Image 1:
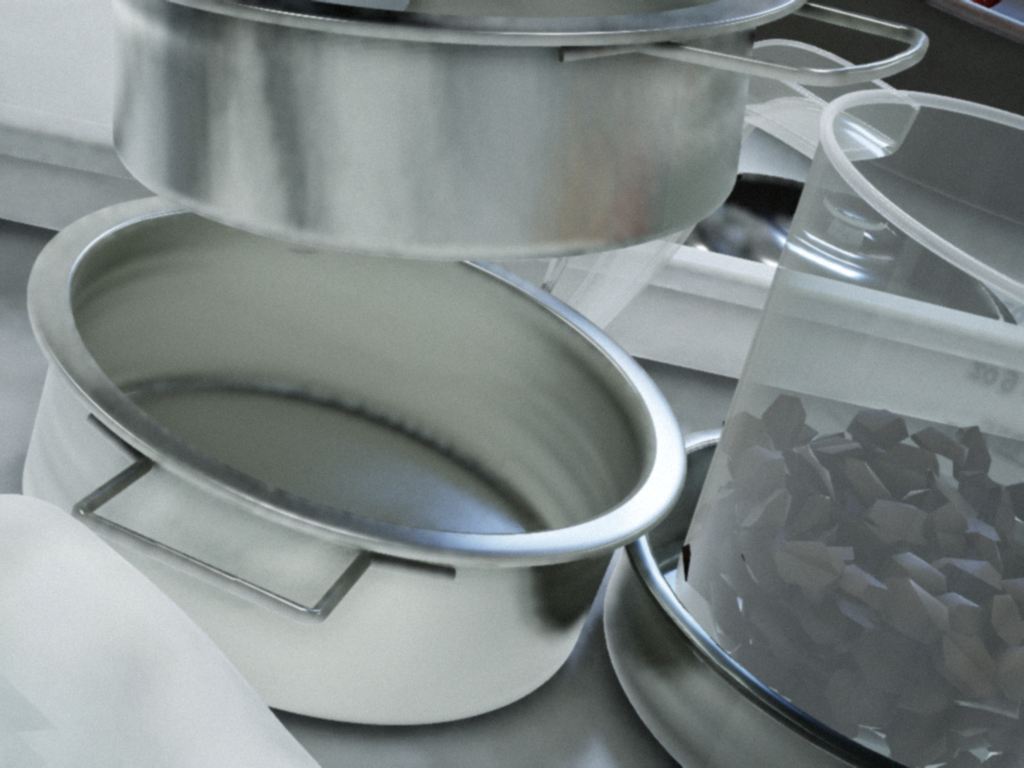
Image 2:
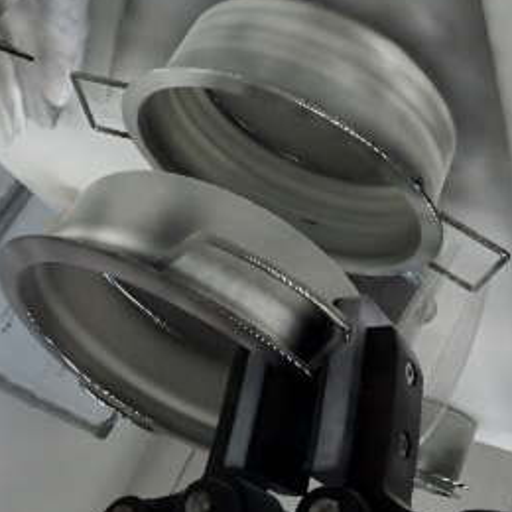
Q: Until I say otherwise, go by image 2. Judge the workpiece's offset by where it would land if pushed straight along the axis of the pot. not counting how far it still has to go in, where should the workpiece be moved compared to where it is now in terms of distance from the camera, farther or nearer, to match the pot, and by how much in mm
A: farther, 0.8 mm
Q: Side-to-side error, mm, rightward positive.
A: -0.8 mm
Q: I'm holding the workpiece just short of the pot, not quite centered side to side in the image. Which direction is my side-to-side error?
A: Leftward.
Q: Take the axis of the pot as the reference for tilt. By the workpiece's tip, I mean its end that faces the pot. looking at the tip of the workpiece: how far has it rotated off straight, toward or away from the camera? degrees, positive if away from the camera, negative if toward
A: +15°
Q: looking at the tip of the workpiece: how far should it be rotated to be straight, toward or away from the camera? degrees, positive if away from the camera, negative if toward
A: -15°
